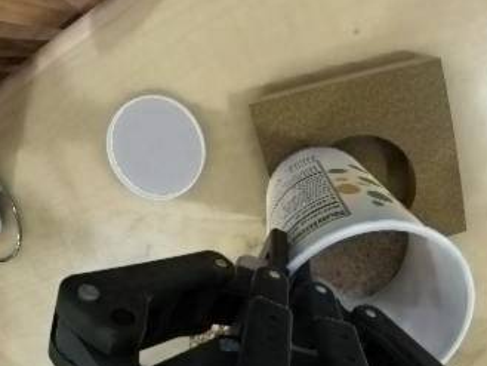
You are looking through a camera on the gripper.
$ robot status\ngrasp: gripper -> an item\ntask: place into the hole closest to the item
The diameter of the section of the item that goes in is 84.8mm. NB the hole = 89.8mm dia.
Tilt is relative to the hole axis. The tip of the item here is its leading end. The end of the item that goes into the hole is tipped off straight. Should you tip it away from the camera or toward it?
toward

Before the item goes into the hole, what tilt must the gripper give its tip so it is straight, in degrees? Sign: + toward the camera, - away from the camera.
+5°

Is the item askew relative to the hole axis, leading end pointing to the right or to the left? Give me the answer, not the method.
left

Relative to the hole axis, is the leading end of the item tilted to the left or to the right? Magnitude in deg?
8° left
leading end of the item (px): [319, 199]
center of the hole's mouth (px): [362, 189]
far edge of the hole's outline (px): [368, 239]
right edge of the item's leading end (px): [372, 189]
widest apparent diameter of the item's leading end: 106 px
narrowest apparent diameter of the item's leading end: 102 px
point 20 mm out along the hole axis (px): [365, 199]
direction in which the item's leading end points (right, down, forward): [-0.07, -0.15, 0.99]

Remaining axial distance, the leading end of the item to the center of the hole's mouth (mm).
Unclear from this far: about 0 to 25 mm. A closer look would settle it.
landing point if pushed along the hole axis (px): [319, 196]
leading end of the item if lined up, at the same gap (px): [363, 193]
